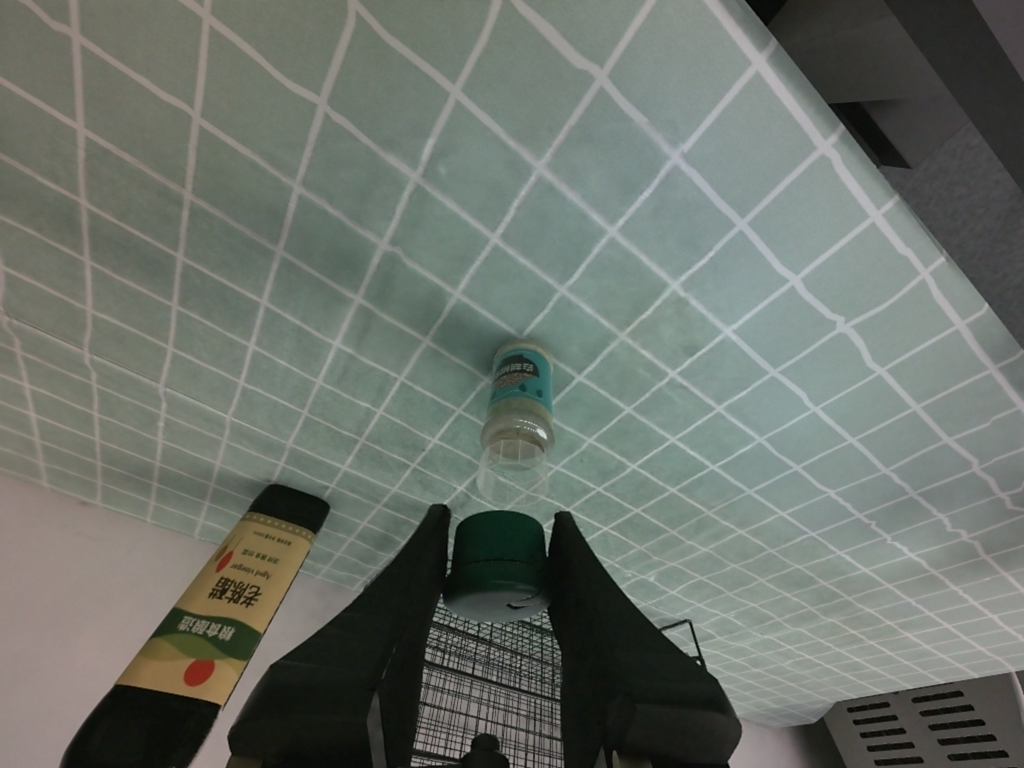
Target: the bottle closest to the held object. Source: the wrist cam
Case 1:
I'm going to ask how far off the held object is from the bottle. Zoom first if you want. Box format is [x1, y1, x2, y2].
[400, 380, 660, 640]
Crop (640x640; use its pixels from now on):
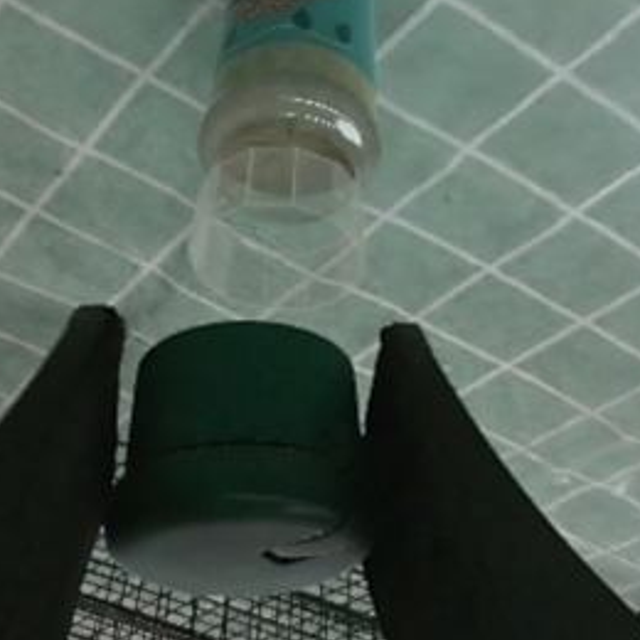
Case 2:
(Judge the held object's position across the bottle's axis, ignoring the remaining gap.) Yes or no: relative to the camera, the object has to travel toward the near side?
No
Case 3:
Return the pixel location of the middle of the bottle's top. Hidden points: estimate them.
(277, 261)
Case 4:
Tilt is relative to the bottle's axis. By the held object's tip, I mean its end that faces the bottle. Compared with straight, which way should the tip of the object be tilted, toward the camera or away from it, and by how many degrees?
Away from the camera, 4°
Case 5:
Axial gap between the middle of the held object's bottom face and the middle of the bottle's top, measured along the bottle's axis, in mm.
24 mm
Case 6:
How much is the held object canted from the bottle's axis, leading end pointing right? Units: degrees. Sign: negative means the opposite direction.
-5
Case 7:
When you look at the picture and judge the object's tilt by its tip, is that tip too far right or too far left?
The tip is too far left.
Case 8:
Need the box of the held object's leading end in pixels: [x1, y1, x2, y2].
[136, 319, 355, 425]
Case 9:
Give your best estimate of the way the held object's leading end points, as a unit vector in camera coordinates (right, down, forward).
[-0.01, -0.65, 0.76]
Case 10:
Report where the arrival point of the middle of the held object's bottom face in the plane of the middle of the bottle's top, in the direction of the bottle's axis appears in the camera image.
(259, 249)
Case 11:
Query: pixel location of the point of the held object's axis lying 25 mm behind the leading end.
(243, 563)
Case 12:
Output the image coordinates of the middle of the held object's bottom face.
(246, 376)
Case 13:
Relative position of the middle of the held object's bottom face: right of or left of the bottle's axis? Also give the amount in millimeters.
Left, 3 mm
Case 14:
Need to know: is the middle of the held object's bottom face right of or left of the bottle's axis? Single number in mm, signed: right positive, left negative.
-3
